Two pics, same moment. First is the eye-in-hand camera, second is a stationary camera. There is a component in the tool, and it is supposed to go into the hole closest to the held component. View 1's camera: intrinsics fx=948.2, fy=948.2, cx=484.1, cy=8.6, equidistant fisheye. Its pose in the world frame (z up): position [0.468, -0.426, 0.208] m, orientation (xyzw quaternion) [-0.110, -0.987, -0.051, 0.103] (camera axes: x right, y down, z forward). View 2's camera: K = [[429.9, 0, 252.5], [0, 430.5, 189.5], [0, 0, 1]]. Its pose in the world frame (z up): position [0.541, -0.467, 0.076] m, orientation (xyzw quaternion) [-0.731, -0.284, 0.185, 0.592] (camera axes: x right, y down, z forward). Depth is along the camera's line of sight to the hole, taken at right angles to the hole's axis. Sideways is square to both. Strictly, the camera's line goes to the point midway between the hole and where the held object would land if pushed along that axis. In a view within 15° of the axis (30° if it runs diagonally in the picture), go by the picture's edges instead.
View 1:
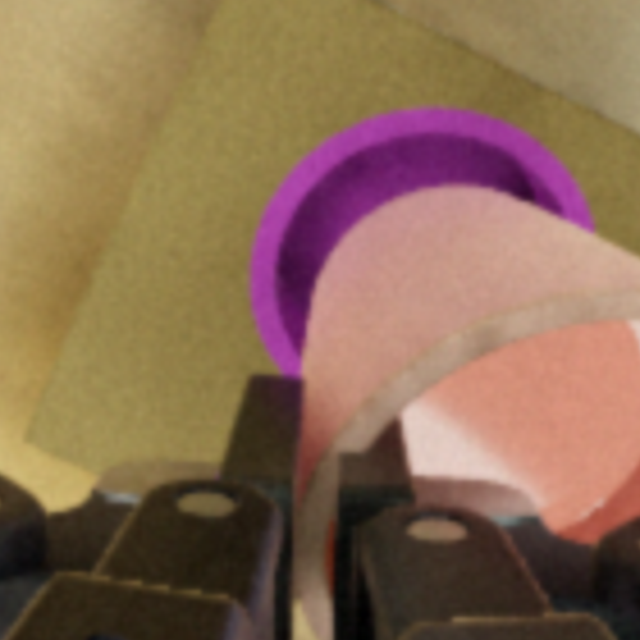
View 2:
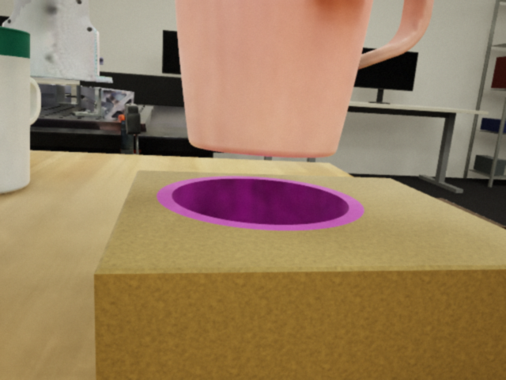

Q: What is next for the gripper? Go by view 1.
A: Tilt the component's tail end 3° toward the camera, pivoting on its leading end. Then push it straight in.
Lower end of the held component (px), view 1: (446, 311)
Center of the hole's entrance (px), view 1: (428, 281)
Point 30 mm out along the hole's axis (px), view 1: (459, 346)
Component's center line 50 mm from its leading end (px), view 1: (533, 466)
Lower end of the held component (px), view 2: (262, 149)
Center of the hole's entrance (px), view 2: (260, 197)
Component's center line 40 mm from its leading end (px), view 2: (271, 20)
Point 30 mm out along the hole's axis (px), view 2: (267, 105)
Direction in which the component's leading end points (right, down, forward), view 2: [-0.07, 0.98, 0.17]
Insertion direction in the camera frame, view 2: [-0.07, 0.97, 0.23]
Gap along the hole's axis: 15.8 mm
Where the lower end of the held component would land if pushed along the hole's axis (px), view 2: (258, 197)
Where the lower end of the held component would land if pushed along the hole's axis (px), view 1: (431, 279)
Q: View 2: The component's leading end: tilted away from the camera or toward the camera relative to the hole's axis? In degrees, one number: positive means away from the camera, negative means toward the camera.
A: -3
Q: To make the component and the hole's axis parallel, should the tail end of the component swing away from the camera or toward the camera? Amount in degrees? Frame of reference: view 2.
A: Toward, 3°
